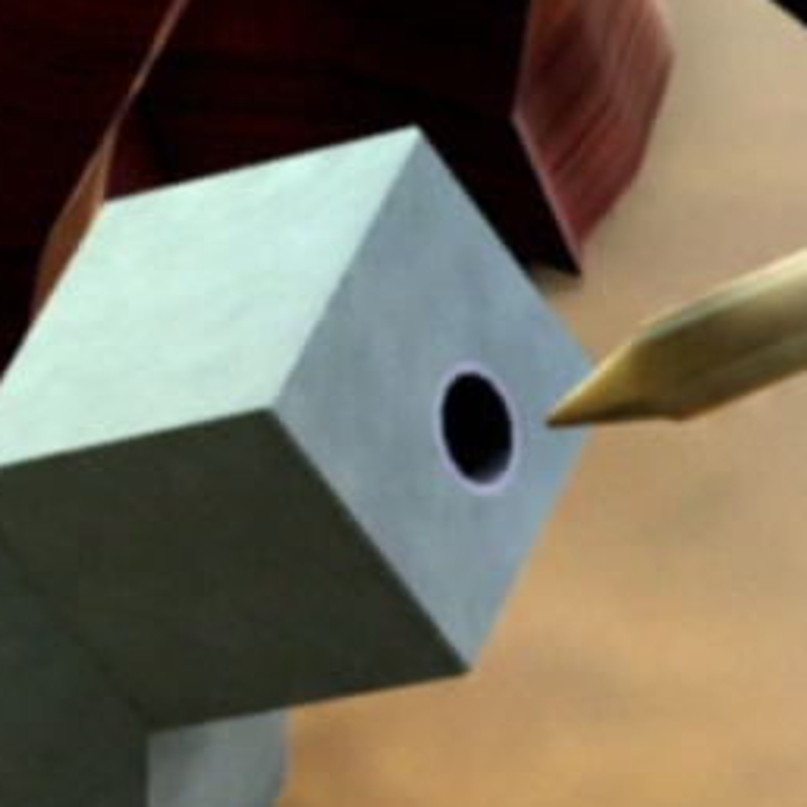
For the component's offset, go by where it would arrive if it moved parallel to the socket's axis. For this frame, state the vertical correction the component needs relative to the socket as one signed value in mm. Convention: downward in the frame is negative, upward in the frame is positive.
+0.8 mm

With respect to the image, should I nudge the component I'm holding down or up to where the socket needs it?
up

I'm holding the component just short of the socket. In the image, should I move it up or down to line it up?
up

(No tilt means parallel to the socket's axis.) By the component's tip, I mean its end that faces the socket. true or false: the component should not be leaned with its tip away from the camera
false

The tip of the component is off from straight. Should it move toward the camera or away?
away

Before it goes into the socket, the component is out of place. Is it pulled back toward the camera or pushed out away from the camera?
Pulled back

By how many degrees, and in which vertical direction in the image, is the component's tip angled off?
9.8° down

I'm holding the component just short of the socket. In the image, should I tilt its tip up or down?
Up
